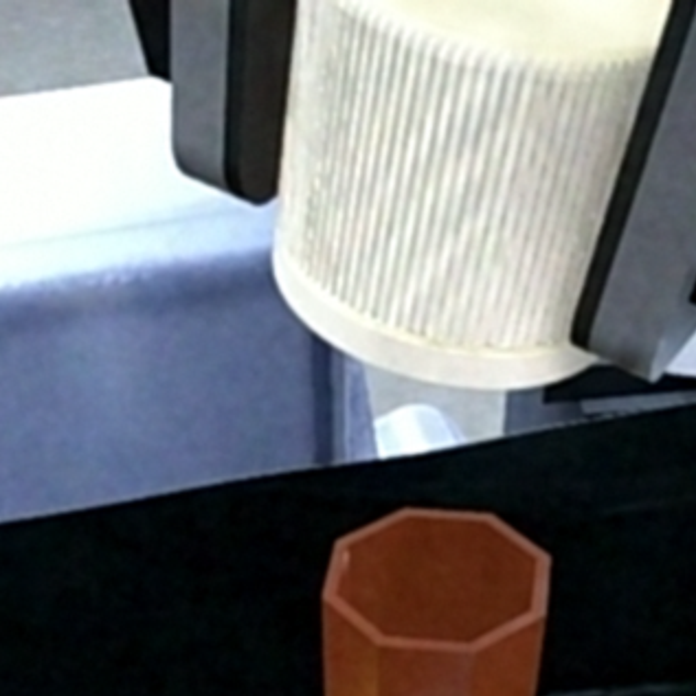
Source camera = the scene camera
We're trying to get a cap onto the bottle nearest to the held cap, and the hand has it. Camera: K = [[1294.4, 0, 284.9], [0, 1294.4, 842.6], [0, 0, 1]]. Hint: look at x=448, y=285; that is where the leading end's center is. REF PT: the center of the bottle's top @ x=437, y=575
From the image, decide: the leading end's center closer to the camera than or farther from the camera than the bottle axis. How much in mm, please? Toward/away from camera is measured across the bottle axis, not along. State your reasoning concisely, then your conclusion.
Leading end at x=448, y=285, bottle at x=437, y=575
Gap along the axis ≈ 31.1 mm
Pushed straight on, it lands at x=435, y=576
Its miss has a component of 1.5 px closer to the camera
Scale that way ≈ 6.07 px/mm
Offset = 1.5 / 6.07 = 0.2 mm
=> 0.2 mm closer

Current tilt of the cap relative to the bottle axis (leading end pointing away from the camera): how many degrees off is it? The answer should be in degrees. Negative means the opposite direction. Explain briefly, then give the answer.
If it were straight, the cap would be seen about 63° from end-on
It's seen about 59° from end-on
Its top leans 63 - 59 = 4° closer to the camera, so its leading end points farther from the camera
=> +4

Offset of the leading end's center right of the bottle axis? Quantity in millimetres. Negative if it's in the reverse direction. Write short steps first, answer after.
Leading end at x=448, y=285, bottle at x=437, y=575
Gap along the axis ≈ 31.1 mm
Pushed straight on, it lands at x=435, y=576
Its miss has a component of 1.8 px left
Scale that way ≈ 9.66 px/mm
Offset = 1.8 / 9.66 = 0.2 mm
=> -0.2

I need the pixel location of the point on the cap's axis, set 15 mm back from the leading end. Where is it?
x=486, y=104

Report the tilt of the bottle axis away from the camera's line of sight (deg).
52

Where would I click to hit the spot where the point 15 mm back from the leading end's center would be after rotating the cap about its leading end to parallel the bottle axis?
x=456, y=95

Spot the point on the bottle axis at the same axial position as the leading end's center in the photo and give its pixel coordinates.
x=450, y=284
